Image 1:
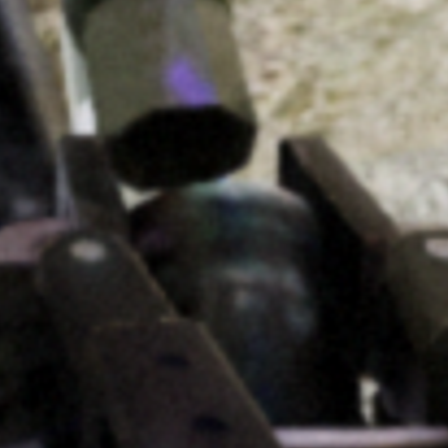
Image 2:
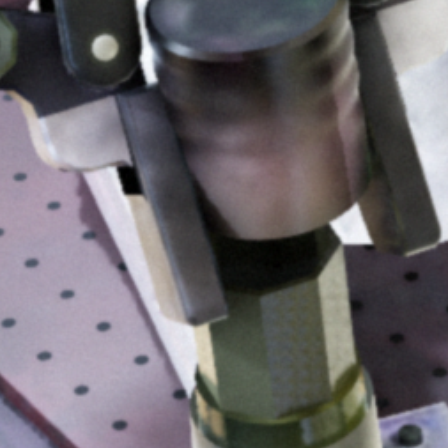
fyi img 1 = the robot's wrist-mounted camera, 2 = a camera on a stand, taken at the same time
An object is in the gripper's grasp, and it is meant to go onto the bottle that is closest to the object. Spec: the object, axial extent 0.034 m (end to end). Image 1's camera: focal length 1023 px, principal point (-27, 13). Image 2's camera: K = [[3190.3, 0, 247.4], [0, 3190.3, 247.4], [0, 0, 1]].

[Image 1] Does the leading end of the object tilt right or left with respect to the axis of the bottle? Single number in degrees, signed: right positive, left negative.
2
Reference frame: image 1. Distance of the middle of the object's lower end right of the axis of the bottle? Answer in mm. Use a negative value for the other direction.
2
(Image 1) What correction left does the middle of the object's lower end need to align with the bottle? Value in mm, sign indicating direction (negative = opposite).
2
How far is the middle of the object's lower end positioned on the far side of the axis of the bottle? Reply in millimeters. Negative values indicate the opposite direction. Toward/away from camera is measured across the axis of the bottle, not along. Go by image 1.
3
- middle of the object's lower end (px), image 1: (211, 237)
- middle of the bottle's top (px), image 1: (178, 151)
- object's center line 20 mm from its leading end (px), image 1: (234, 367)
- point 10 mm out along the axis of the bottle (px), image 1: (189, 207)
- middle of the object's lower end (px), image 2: (273, 179)
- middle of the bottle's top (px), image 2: (261, 247)
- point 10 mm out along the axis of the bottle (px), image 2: (255, 196)
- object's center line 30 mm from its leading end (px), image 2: (247, 21)
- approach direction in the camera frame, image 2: [0.11, 0.79, 0.60]
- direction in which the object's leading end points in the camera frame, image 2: [0.14, 0.78, 0.61]
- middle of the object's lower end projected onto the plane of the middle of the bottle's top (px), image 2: (282, 249)
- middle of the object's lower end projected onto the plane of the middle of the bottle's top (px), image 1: (193, 159)
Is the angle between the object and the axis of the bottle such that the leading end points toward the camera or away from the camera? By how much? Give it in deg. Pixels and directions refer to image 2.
0°
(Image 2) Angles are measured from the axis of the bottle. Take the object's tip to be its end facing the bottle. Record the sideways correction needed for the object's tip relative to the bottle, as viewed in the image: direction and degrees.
Left, 2°
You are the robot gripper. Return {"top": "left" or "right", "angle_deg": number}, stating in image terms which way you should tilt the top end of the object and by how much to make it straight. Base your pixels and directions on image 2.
{"top": "right", "angle_deg": 2}
